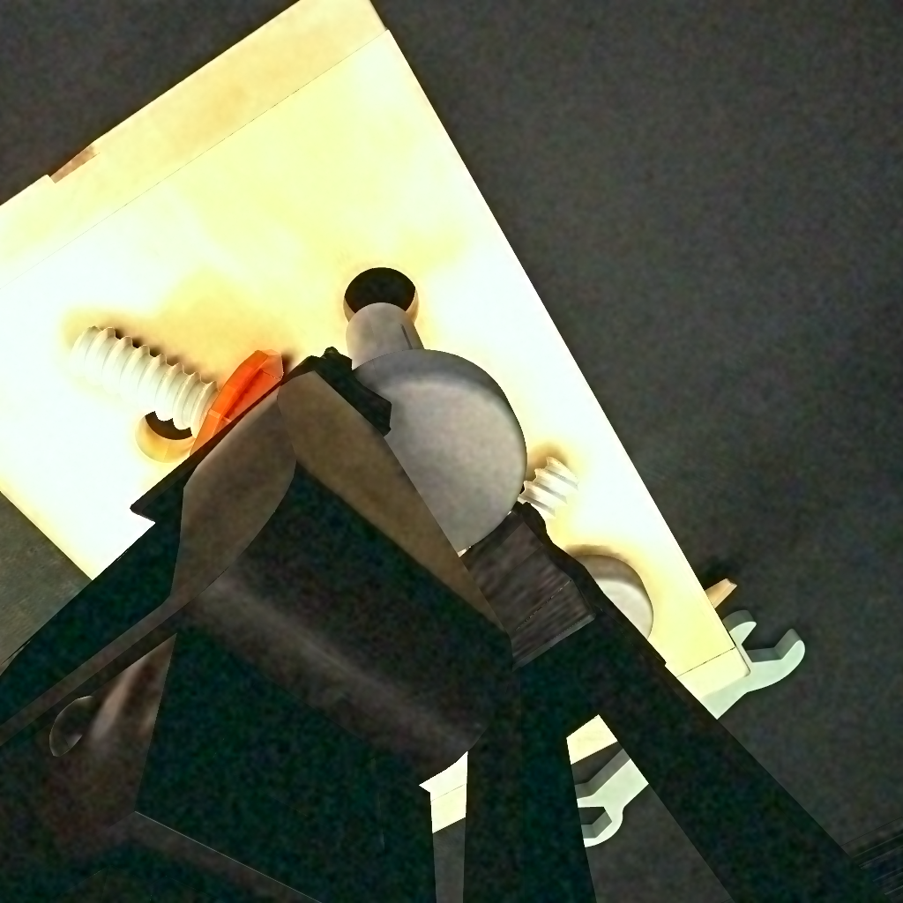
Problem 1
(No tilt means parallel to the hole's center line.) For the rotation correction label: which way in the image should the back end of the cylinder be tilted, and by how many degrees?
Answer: Left, 3.8°
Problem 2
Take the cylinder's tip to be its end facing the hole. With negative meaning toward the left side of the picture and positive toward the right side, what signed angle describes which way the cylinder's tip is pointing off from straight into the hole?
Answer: -3.8°
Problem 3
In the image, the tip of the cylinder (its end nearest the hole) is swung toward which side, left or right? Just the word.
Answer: left
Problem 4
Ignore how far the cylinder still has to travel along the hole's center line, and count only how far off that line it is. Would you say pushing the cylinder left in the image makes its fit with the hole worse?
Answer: Yes
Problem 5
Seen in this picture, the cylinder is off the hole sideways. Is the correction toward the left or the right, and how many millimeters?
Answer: Toward the right, 1 mm
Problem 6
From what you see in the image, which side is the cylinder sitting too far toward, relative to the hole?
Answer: The left
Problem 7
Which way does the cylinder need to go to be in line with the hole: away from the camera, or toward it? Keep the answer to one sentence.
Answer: It needs to go toward the camera.
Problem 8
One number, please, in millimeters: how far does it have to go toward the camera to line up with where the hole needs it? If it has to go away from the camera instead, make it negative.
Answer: +2 mm
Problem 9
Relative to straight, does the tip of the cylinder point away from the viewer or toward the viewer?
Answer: toward
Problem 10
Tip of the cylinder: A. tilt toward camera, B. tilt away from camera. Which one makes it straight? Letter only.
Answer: B
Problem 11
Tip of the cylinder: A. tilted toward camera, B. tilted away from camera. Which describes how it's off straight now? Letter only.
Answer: A
